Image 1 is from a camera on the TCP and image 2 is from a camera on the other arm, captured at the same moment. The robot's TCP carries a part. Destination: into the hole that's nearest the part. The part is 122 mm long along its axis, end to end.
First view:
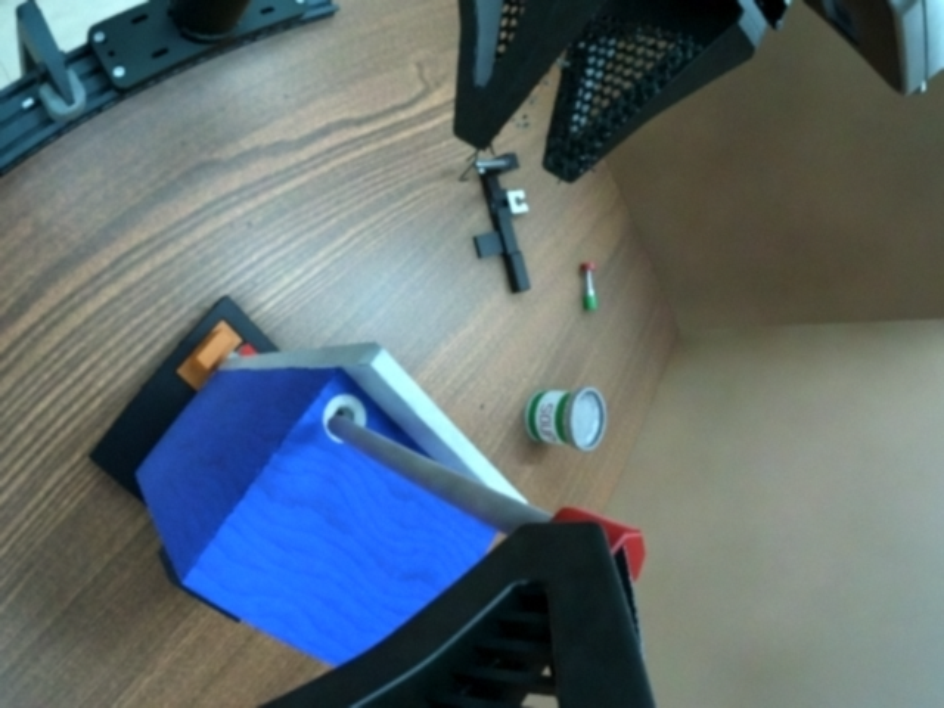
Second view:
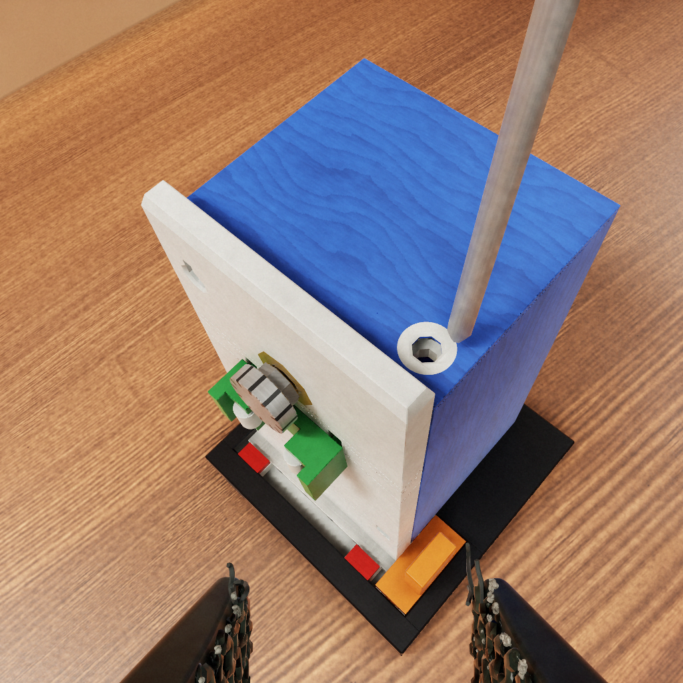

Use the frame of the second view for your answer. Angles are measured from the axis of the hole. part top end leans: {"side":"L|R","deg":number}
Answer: {"side":"R","deg":3}
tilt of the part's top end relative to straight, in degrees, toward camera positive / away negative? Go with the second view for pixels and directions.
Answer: -8°
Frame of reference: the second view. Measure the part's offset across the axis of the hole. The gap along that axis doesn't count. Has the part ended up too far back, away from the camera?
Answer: Yes
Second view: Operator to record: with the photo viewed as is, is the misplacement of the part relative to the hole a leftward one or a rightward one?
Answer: Rightward
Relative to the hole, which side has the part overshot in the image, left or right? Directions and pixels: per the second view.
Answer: Right
